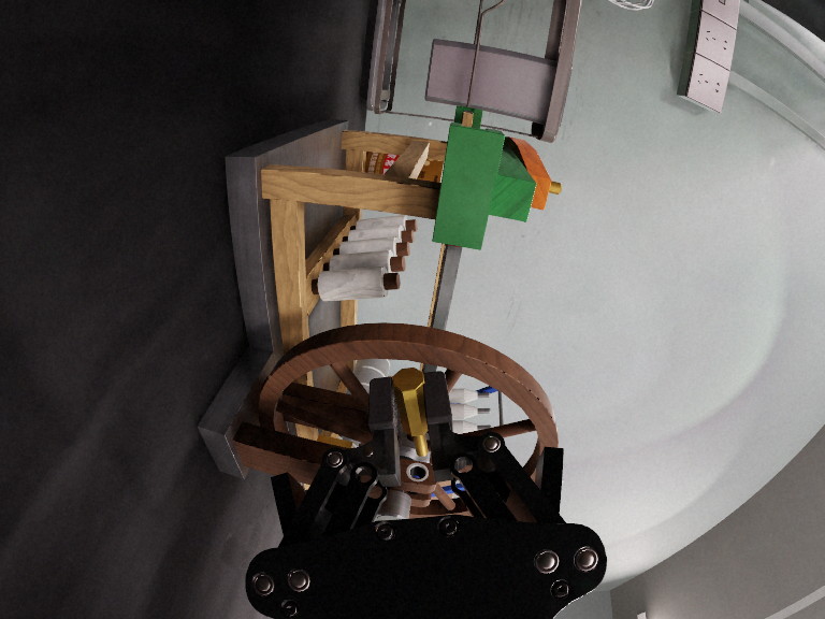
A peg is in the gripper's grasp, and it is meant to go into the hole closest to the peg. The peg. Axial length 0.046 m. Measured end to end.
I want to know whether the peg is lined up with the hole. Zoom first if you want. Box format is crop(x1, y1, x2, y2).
crop(350, 380, 460, 490)
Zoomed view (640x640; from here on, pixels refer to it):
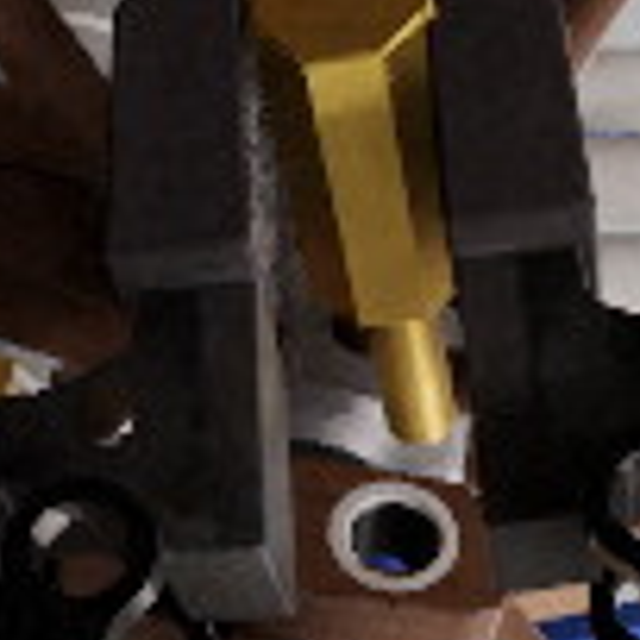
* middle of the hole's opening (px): [393, 536]
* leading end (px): [421, 420]
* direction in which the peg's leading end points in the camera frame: [0.12, 0.79, 0.60]
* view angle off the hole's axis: 31°
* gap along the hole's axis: 3.8 mm
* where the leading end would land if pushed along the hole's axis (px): [415, 449]
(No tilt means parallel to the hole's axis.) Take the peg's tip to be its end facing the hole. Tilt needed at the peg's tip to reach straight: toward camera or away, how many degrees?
Toward, 5°
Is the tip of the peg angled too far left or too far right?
Too far right
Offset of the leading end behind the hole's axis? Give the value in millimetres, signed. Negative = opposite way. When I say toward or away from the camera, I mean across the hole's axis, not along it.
7.6
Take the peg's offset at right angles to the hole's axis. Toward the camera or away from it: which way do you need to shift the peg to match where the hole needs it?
Toward
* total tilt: 12°
